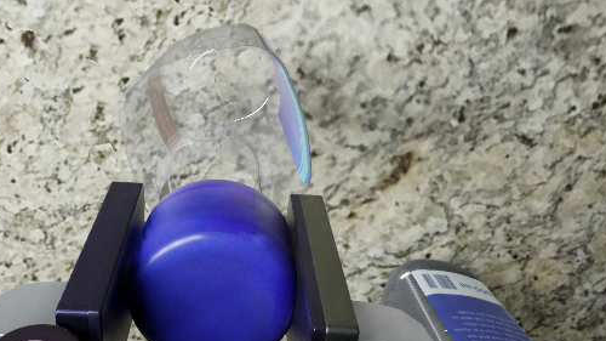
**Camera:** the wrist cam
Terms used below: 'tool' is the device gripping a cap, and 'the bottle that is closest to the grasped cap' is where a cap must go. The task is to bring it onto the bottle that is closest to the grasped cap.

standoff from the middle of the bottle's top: 37.5 mm
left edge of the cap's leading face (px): [141, 241]
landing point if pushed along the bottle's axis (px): [220, 179]
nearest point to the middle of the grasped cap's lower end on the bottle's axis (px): [207, 248]
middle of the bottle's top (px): [213, 180]
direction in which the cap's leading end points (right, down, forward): [0.01, -0.33, 0.95]
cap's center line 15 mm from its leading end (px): [213, 292]
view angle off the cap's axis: 31 degrees
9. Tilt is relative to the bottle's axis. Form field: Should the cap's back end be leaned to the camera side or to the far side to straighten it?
The back end should be leaned 2° to the camera side.
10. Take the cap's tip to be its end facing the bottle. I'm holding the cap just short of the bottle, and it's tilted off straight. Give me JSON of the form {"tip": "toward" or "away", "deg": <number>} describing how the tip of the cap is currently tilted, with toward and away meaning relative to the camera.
{"tip": "toward", "deg": 2}
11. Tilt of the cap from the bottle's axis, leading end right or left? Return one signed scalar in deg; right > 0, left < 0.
1
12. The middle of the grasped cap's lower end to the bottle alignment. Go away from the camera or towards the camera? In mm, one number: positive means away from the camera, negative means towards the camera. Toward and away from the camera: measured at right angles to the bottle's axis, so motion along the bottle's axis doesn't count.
0.3
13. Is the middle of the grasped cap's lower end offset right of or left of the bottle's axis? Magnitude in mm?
right, 1.9 mm
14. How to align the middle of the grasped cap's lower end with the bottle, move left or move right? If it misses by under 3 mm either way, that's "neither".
neither
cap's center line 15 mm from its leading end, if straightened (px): [214, 289]
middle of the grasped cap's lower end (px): [216, 247]
